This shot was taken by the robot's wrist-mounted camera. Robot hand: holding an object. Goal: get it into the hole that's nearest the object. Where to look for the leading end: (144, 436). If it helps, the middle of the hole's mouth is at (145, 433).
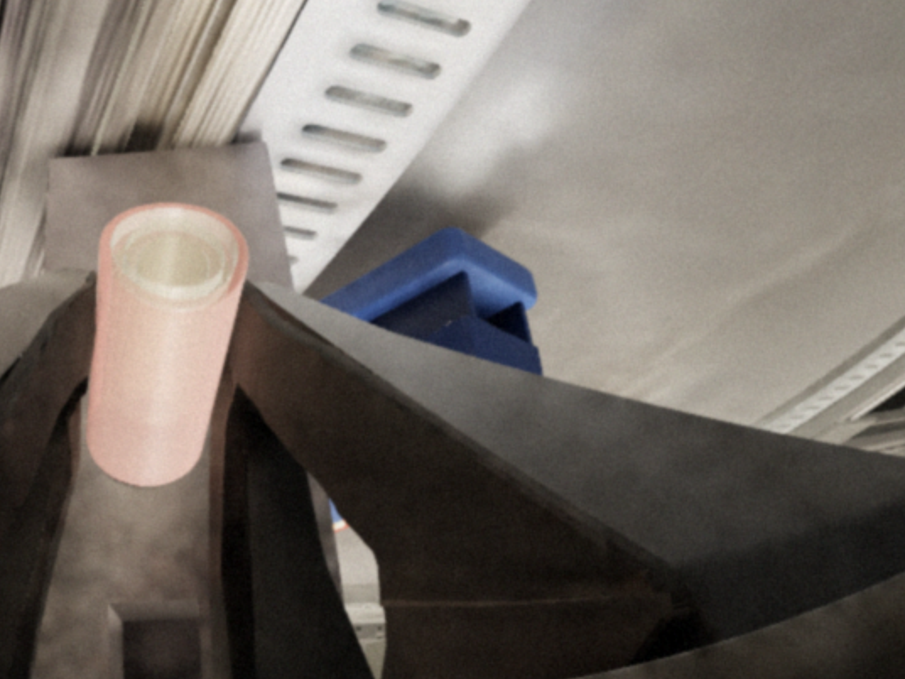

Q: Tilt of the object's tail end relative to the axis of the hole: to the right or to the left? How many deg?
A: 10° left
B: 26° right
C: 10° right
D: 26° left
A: C
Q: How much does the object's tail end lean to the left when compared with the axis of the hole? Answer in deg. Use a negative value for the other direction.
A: -10
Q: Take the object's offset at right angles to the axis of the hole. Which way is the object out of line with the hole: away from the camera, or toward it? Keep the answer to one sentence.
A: It is out of line toward the camera.
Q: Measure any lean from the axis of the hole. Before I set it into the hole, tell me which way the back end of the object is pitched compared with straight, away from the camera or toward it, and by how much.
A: Away from the camera by 9°
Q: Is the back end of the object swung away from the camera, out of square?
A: Yes
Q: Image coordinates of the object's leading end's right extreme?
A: (201, 430)
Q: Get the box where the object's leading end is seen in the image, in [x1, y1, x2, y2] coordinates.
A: [86, 390, 203, 486]
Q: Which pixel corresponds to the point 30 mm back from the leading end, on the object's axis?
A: (170, 284)
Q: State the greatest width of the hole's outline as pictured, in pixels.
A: 115 px
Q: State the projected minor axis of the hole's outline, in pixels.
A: 103 px
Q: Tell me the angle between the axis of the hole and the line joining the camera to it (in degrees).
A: 21°
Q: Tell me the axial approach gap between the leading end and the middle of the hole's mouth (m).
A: 0.0158 m
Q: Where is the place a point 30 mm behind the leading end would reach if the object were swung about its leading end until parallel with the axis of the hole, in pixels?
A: (124, 330)
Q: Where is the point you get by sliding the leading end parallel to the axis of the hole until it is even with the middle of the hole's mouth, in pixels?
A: (152, 473)
